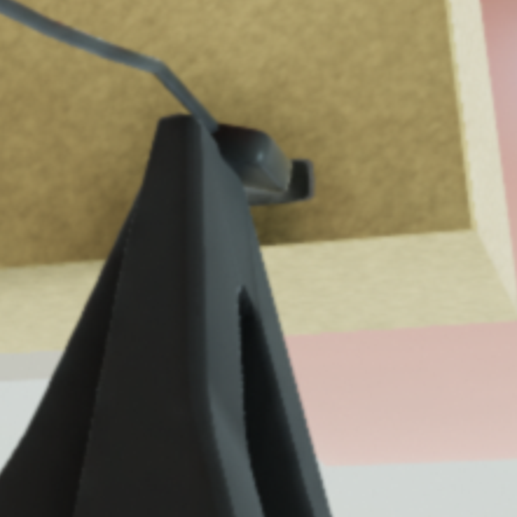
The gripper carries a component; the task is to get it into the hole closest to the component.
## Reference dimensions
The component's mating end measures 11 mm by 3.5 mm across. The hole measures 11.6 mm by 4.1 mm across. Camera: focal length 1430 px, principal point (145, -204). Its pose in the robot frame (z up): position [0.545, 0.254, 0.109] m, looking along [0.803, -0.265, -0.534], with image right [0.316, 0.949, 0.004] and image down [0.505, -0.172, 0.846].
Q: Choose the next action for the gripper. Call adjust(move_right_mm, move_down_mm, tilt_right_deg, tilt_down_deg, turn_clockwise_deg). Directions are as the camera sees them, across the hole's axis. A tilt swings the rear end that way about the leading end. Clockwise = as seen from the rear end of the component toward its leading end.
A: adjust(0.1, 0.1, 1, 0, -15)
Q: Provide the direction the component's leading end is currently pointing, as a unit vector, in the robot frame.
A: [1.00, 0.01, -0.01]
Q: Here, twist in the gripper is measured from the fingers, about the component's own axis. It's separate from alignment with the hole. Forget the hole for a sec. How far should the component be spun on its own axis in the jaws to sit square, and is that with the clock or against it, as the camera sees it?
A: 17.0 degrees against the clock
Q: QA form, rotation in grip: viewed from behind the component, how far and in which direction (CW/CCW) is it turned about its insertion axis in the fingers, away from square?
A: 17.0° CW
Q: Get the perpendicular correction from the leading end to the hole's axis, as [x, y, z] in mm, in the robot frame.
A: [0.0, 0.1, 0.1]
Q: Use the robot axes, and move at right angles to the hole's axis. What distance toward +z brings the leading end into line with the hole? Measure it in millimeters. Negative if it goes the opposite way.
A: 0.1
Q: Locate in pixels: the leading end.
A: (241, 171)
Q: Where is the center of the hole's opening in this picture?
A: (253, 183)
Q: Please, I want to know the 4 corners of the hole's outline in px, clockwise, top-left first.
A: (197, 169), (308, 158), (310, 198), (198, 209)
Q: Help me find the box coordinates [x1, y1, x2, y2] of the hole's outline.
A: [197, 158, 310, 209]
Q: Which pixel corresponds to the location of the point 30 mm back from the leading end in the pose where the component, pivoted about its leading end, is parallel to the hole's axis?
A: (145, 63)
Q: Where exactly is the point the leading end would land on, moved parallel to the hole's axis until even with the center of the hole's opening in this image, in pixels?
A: (251, 182)
